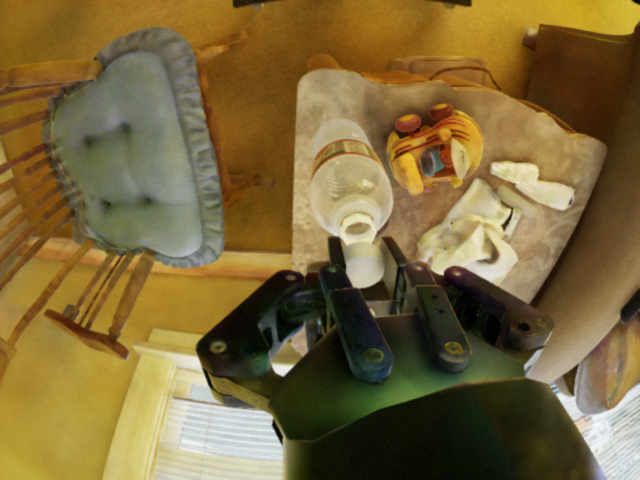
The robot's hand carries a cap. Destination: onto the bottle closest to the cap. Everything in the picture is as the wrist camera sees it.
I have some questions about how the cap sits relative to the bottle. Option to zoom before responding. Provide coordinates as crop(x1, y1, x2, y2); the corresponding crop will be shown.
crop(320, 190, 420, 290)
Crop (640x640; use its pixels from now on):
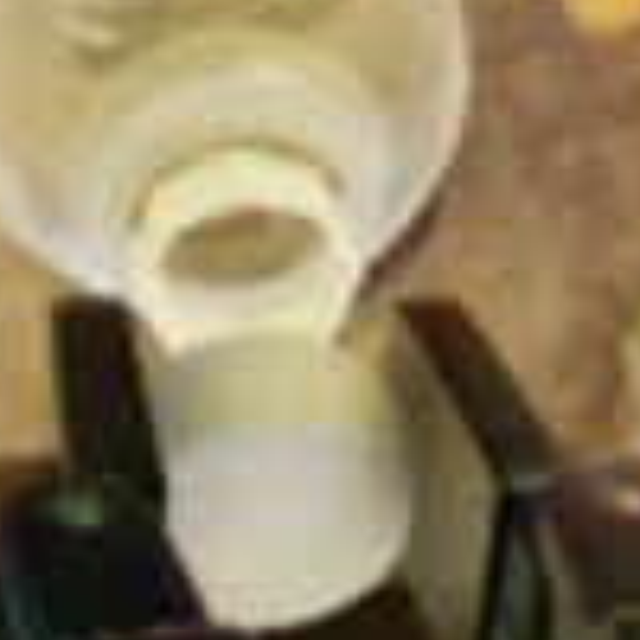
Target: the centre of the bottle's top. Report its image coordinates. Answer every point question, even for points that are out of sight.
[249, 285]
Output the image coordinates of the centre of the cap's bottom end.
[253, 451]
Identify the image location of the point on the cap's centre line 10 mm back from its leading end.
[267, 522]
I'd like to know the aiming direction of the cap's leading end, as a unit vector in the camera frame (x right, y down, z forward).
[-0.02, -0.58, 0.82]
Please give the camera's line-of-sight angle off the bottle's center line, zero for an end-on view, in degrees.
36.7 degrees
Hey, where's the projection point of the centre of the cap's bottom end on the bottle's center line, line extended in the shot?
[270, 401]
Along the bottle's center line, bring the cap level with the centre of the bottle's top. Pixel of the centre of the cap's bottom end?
[233, 333]
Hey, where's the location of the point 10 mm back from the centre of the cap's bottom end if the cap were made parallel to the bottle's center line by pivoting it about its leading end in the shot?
[265, 524]
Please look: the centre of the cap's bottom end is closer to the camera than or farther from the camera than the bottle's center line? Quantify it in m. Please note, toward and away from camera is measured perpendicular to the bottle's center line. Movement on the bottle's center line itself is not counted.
Farther, 0.0056 m
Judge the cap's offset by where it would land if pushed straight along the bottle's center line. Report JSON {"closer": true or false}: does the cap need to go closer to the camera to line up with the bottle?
{"closer": true}
